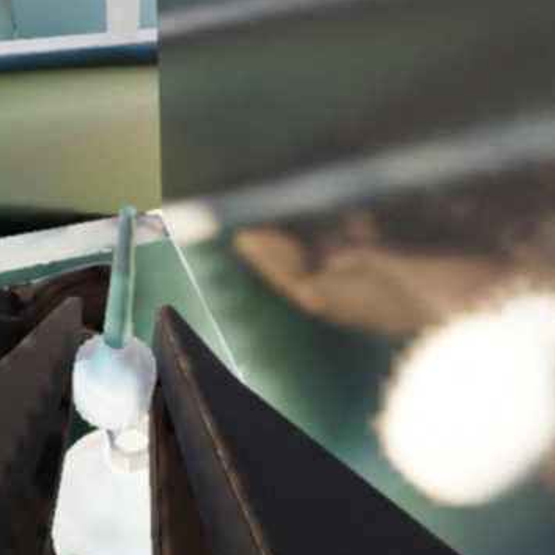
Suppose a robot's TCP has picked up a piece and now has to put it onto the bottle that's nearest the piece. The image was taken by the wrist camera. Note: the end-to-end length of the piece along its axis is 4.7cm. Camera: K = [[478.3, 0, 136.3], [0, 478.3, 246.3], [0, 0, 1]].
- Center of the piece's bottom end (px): (112, 393)
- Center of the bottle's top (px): (132, 432)
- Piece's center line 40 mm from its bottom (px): (124, 246)
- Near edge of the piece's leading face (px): (112, 431)
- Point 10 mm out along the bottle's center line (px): (132, 410)
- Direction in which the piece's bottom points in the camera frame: [-0.08, 0.74, 0.67]
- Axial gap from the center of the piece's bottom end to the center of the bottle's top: 21 mm
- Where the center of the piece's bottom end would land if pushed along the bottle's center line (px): (114, 441)
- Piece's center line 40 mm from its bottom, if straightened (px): (108, 244)
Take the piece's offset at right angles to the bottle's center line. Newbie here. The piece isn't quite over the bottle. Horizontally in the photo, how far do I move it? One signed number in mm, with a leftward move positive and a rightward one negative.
-4 mm
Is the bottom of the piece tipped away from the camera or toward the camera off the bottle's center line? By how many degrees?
Away, 1°
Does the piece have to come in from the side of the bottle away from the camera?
No
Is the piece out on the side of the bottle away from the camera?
No
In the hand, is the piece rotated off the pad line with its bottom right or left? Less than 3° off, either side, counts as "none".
none
